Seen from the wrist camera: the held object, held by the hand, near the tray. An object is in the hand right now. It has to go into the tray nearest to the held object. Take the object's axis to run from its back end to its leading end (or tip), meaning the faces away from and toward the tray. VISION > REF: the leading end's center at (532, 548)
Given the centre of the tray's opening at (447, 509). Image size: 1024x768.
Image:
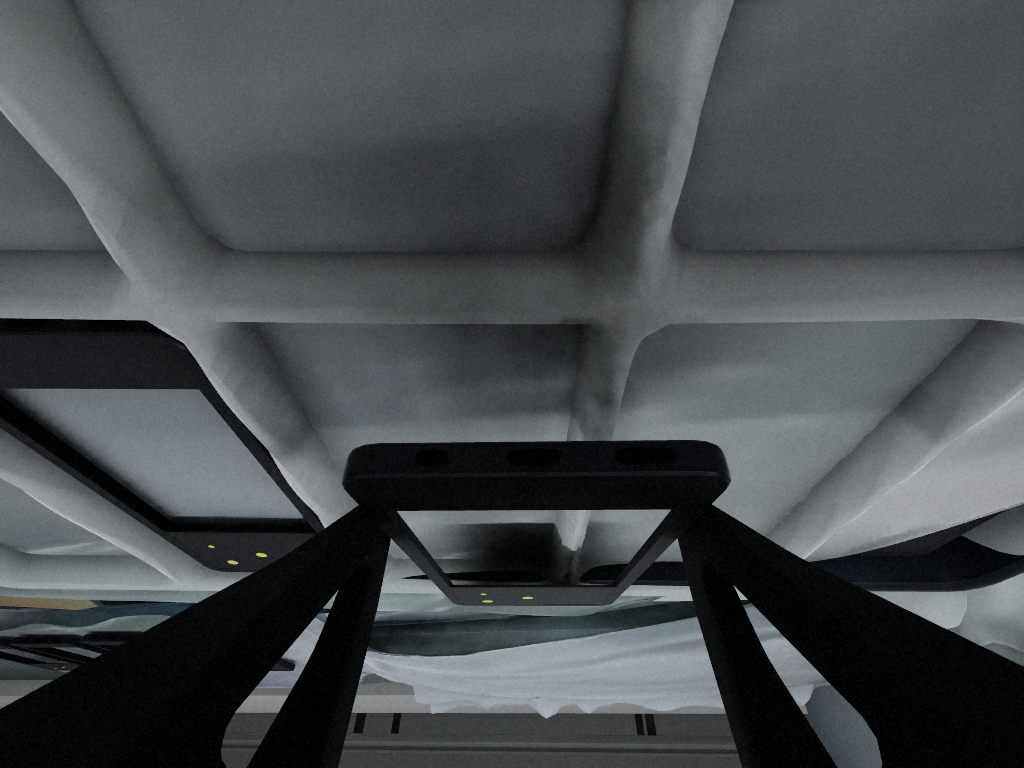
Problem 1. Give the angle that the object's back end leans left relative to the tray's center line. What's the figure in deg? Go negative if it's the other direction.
-1
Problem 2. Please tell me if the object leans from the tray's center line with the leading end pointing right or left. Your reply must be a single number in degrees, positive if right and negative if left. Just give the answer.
-1
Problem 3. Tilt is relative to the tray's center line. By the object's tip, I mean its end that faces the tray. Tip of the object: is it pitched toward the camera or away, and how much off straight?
Toward, 7°
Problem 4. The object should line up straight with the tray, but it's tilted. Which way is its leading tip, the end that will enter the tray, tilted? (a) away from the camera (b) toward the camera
b
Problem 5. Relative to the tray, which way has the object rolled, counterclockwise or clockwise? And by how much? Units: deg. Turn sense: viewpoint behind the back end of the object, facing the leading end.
Counterclockwise, 1°
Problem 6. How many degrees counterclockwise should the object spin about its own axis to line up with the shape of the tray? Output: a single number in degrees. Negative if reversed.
-1
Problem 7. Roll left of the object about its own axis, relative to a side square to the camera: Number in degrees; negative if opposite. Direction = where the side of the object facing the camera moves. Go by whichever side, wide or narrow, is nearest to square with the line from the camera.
0
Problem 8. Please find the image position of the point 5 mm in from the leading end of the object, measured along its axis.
(532, 564)
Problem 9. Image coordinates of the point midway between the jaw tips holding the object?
(533, 514)
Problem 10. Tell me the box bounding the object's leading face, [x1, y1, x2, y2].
[336, 438, 735, 590]
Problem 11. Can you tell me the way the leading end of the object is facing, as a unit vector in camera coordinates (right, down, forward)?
[0.01, -0.83, 0.56]
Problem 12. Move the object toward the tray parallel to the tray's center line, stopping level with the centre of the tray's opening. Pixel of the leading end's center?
(531, 513)
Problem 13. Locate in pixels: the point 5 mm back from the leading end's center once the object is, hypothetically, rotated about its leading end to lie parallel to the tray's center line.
(532, 563)
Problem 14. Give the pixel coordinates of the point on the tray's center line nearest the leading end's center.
(443, 544)
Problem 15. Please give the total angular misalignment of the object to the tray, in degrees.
7°
